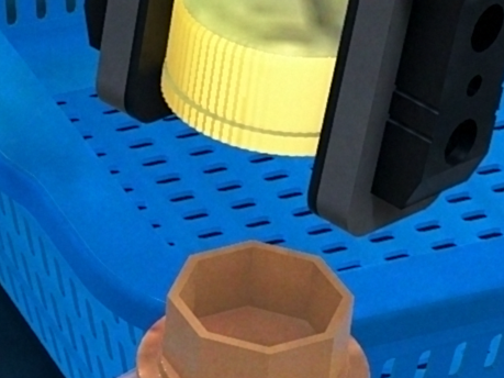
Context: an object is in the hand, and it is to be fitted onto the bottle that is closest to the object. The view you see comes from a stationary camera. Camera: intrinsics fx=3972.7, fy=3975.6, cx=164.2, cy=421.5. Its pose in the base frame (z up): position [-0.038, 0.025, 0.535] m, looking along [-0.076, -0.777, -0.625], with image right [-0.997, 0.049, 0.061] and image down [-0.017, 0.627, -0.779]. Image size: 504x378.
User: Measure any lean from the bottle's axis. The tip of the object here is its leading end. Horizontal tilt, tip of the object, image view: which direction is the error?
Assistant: Left
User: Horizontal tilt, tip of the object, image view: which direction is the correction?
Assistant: Right
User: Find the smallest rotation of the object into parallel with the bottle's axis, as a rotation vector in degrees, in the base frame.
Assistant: [-5, 3, 0]
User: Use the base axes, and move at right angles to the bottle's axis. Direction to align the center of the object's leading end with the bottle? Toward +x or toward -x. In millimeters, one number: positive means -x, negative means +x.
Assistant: 0.2
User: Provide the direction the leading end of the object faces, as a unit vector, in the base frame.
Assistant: [0.05, 0.09, -1.00]
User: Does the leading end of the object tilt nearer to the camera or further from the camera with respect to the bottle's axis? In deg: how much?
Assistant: 5 degrees nearer
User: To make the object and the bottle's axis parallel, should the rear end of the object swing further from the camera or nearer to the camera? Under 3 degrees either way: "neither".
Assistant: nearer
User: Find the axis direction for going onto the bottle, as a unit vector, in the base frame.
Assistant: [0.00, 0.00, -1.00]
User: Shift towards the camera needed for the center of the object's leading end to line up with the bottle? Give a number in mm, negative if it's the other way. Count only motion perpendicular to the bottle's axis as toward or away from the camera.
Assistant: 0.1
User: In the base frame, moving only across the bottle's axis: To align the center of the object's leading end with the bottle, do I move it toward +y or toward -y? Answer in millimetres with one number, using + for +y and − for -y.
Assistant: 0.1
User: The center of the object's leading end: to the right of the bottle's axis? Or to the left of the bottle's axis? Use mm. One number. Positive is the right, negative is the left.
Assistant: -0.2
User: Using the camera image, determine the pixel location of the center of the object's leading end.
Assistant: [278, 97]
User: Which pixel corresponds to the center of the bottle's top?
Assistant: [261, 295]
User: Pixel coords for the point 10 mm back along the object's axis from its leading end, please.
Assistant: [287, 29]
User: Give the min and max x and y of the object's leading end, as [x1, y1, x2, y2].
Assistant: [160, 40, 394, 157]
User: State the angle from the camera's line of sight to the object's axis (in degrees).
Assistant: 61
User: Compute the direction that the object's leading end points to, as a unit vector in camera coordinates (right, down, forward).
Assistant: [-0.10, 0.83, 0.55]
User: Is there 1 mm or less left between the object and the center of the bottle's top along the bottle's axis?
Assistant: no
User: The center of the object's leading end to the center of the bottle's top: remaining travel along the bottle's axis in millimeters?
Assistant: 31.9 mm
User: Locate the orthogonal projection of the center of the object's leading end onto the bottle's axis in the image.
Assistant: [279, 98]
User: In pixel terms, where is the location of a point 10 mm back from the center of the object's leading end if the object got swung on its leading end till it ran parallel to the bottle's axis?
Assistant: [284, 32]
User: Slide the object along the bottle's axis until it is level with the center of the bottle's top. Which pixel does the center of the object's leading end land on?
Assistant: [259, 294]
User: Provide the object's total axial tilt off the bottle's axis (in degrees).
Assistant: 6
